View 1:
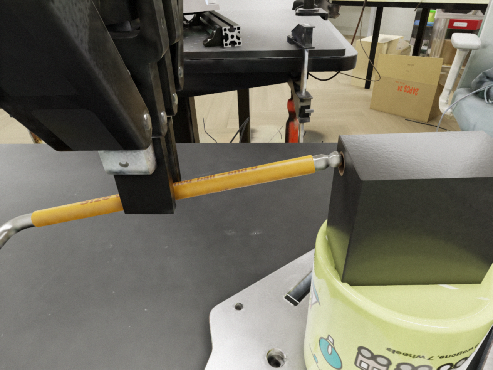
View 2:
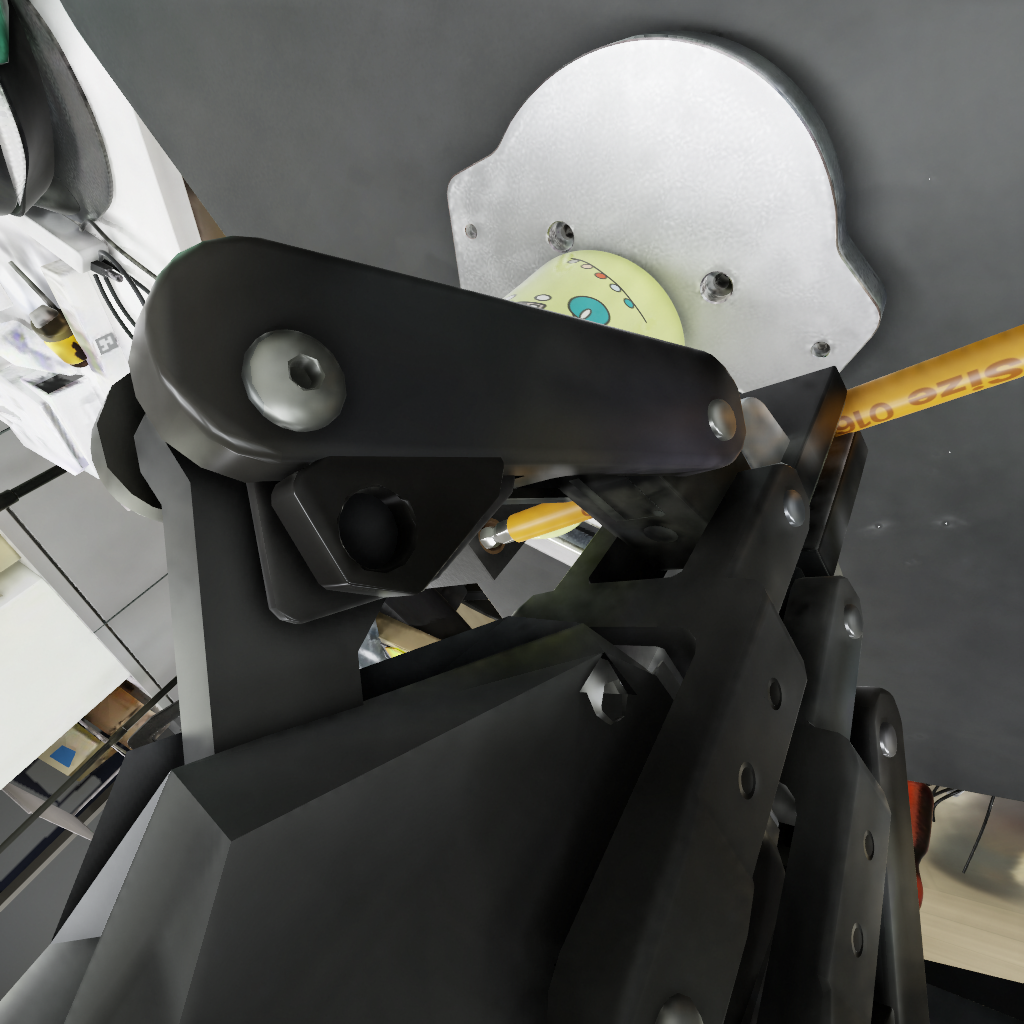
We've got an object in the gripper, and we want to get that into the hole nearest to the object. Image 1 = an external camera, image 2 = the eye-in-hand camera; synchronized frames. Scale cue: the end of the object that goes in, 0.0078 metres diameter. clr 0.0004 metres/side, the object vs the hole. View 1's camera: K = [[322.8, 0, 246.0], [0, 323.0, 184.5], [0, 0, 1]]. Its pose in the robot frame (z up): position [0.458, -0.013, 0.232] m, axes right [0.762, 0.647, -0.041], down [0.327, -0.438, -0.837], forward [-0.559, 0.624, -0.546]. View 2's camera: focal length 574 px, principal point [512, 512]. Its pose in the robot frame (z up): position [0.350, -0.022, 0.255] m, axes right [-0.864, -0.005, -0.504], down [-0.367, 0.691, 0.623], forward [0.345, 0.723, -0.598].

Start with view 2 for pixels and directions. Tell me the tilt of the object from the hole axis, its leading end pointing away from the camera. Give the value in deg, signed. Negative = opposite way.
-9

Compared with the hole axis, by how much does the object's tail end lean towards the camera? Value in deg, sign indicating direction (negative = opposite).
-9

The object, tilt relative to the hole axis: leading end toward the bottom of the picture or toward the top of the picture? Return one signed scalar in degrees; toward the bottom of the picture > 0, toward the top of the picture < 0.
7

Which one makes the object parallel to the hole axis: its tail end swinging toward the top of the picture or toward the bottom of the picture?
Down

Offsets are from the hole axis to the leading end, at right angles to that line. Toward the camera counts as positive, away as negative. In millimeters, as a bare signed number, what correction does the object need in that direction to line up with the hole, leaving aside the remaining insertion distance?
-3.7

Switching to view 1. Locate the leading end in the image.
[340, 158]

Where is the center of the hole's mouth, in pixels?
[341, 163]

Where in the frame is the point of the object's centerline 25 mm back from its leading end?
[281, 170]

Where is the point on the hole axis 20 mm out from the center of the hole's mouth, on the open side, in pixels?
[293, 165]

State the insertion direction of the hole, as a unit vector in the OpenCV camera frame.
[1.00, -0.03, -0.03]

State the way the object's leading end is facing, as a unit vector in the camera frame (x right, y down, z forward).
[0.97, -0.19, -0.12]

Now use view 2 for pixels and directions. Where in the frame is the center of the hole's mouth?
[492, 536]

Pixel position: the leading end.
[485, 539]

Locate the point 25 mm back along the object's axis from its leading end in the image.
[555, 514]

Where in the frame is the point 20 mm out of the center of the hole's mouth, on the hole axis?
[541, 526]

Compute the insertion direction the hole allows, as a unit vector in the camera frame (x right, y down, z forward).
[-0.67, 0.16, 0.73]

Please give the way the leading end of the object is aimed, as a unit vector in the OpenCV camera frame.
[-0.74, 0.28, 0.61]

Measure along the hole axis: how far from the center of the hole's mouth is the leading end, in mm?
0.9 mm

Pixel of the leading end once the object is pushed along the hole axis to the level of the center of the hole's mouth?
[483, 539]

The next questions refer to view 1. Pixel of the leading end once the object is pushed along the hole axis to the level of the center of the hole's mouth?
[343, 158]
